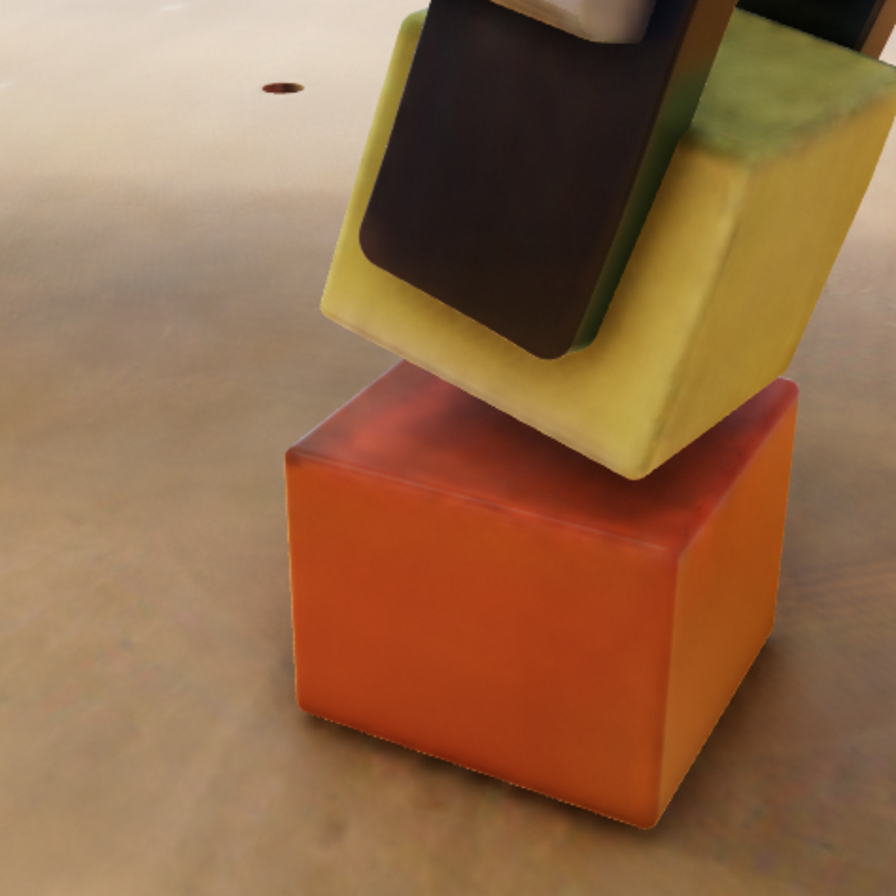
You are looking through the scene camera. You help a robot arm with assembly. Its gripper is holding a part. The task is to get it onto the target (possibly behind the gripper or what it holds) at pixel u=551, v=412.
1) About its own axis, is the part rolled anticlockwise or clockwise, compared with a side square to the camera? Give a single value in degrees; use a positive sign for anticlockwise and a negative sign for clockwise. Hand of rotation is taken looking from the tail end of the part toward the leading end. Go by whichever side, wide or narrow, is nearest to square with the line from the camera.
-26
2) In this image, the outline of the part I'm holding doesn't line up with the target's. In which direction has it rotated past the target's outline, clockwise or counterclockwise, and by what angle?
Clockwise, 9°.
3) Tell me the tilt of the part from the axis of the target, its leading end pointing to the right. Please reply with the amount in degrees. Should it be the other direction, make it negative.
-11
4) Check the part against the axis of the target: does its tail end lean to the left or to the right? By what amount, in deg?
Right, 11°
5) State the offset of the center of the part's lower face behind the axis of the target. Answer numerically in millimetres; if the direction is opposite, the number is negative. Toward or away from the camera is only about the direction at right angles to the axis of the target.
+0.4
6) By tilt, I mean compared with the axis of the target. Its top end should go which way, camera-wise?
Away from the camera.
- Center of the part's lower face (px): [557, 347]
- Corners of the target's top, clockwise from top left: [273, 451], [459, 307], [807, 375], [674, 553]
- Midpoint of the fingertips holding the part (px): [570, 273]
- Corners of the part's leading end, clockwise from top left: [313, 316], [497, 235], [794, 377], [636, 489]
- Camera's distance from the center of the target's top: 15.5 cm
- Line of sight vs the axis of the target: 64°
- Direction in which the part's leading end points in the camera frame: [-0.16, 0.84, 0.52]
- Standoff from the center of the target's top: 6.4 mm
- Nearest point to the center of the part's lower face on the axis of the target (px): [553, 349]
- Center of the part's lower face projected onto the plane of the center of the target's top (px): [554, 410]
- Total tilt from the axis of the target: 11°
